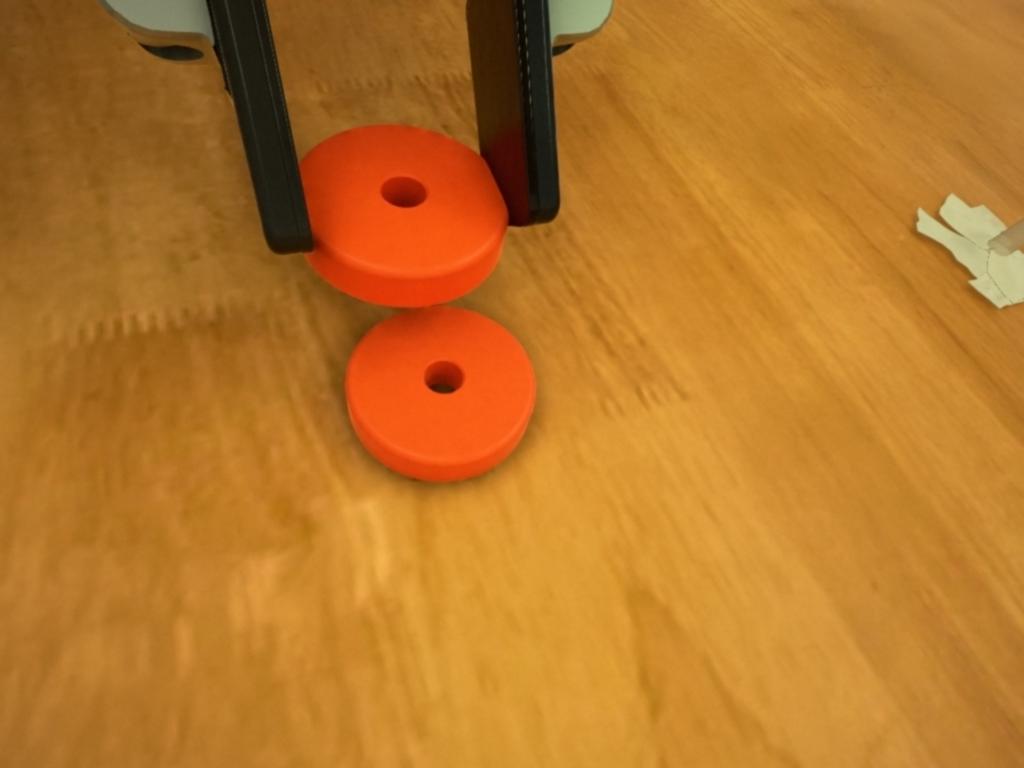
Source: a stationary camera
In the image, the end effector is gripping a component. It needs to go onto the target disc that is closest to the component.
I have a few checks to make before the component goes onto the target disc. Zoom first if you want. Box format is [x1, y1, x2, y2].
[140, 50, 610, 520]
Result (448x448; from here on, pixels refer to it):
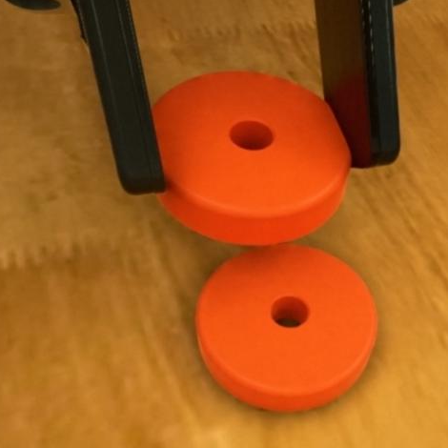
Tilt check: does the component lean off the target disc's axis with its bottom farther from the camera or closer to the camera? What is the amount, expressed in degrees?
2.1 degrees farther
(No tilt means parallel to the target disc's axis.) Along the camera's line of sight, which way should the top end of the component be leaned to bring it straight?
Away from the camera
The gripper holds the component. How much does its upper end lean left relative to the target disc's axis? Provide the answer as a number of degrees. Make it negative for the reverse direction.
-1.2
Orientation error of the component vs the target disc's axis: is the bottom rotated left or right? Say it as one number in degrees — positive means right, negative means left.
-1.2
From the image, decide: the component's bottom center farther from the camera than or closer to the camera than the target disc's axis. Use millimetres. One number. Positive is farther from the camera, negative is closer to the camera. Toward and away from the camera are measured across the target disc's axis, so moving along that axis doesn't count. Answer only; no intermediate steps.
20.0
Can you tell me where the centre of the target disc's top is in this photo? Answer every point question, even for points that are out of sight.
(289, 310)
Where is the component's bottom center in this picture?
(250, 172)
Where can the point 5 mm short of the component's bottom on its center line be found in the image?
(251, 153)
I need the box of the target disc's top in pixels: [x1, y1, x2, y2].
[197, 241, 377, 392]
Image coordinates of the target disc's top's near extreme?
(287, 394)
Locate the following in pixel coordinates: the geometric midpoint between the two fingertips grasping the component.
(262, 180)
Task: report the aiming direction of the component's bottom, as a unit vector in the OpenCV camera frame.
[-0.18, 0.51, 0.84]
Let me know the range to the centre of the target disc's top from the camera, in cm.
11.2 cm
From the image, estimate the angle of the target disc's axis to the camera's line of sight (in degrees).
33.5
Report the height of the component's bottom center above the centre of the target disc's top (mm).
18.1
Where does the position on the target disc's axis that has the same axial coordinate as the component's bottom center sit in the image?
(295, 254)
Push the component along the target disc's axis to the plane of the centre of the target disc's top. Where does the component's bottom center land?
(250, 234)
